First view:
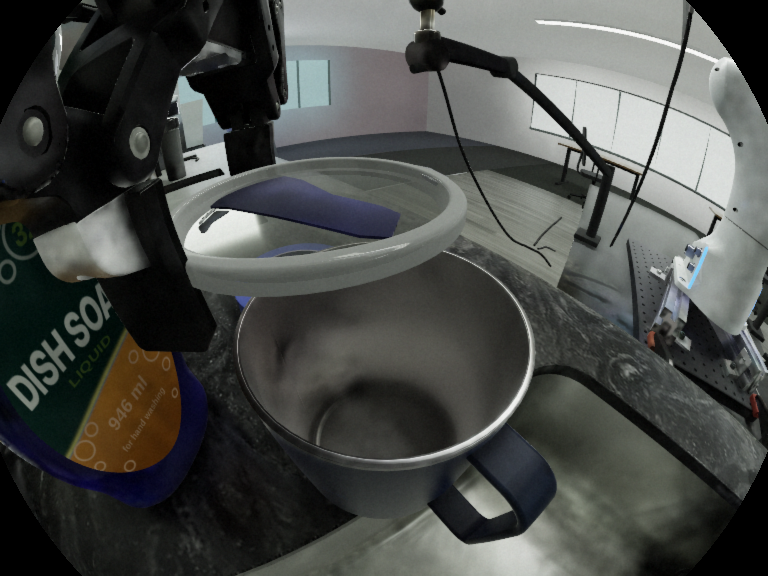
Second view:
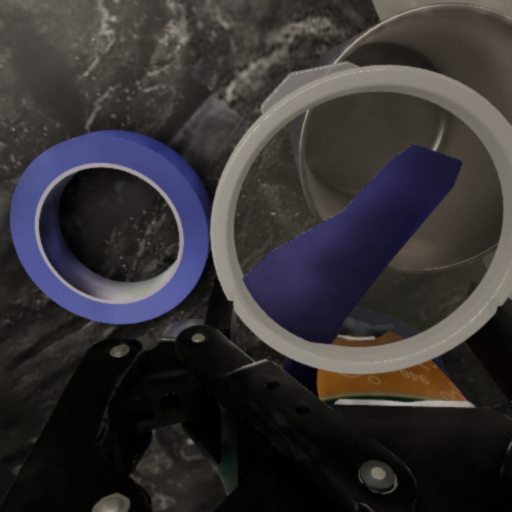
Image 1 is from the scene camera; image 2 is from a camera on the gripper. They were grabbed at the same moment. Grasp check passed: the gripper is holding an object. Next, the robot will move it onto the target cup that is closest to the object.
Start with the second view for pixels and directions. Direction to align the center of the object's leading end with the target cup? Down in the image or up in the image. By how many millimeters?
Up, 21.6 mm

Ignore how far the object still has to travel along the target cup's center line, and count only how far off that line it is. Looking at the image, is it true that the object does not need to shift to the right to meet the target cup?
No

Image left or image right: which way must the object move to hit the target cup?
Image right
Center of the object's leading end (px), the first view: [306, 205]
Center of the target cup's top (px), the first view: [384, 312]
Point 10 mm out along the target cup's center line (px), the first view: [384, 283]
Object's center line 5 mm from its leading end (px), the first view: [305, 190]
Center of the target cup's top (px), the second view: [431, 152]
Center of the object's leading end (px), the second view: [359, 236]
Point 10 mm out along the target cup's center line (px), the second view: [442, 157]
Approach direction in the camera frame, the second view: [0.03, -0.36, 0.93]
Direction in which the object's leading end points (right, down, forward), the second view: [0.03, -0.36, 0.93]
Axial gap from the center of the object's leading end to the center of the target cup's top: 23.4 mm
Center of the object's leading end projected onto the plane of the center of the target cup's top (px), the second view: [347, 215]
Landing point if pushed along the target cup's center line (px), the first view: [314, 267]

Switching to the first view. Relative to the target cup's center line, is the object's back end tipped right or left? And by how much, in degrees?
Right, 0.5°
